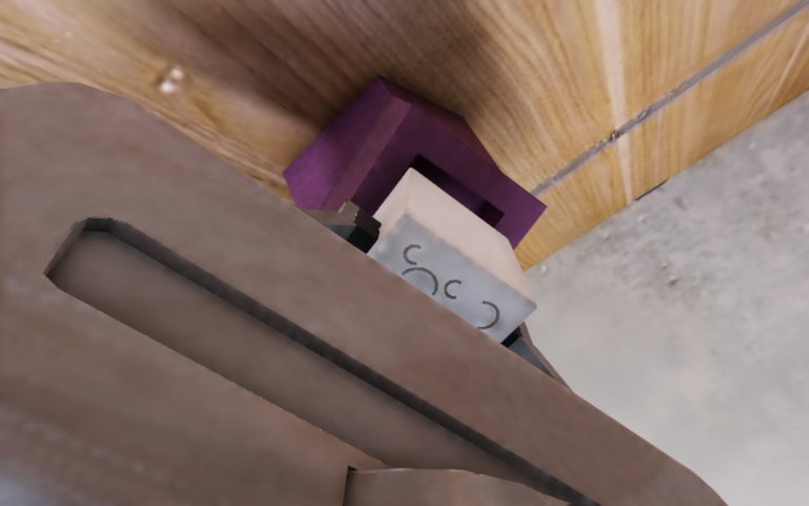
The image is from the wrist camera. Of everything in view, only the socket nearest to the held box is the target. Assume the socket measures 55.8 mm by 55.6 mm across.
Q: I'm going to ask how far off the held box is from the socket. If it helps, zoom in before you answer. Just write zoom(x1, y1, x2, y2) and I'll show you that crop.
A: zoom(230, 60, 590, 420)
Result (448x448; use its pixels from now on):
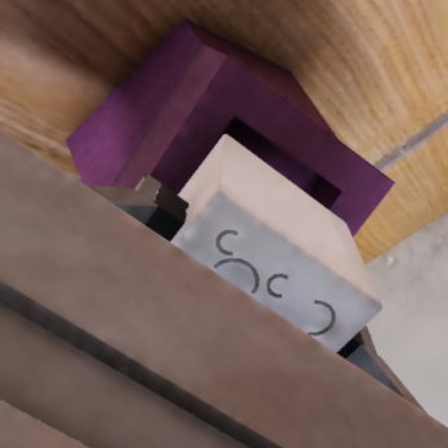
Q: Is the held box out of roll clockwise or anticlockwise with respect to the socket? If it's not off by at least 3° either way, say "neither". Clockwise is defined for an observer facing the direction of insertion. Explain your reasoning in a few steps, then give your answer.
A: Across its leading end, its midline runs from (178, 193) to (297, 275)
Matched to the socket, that would run from (178, 193) to (298, 275)
So it's rolled about 1° clockwise
Answer: neither
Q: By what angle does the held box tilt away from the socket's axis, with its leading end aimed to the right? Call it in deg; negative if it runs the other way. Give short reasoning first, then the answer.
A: Leading end at (240, 235)
30 mm back along its center line: (240, 278)
If it were straight, that would be at (269, 277)
The difference has a component of 28.5 px to the left
At about 3.19 px/mm, that's 28.5 / 3.19 = 8.9 mm
Its tail end leans asin(8.9 / 30) = 17° that way, so its leading end points to the right
Answer: 17
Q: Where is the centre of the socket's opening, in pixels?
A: (248, 216)
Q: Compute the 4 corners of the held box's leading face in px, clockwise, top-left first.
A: (225, 131), (347, 222), (253, 323), (137, 248)
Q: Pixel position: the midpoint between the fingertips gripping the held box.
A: (244, 267)
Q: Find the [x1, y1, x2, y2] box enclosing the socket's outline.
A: [147, 115, 342, 301]
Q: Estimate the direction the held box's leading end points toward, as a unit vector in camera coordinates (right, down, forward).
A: [0.04, -0.43, 0.90]
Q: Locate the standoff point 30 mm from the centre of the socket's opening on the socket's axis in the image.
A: (276, 251)
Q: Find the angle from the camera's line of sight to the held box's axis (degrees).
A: 25
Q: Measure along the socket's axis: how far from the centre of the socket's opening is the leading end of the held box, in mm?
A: 16.5 mm
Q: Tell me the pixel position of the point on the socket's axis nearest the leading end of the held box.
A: (262, 234)
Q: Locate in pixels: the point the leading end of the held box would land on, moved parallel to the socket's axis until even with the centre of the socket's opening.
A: (227, 217)
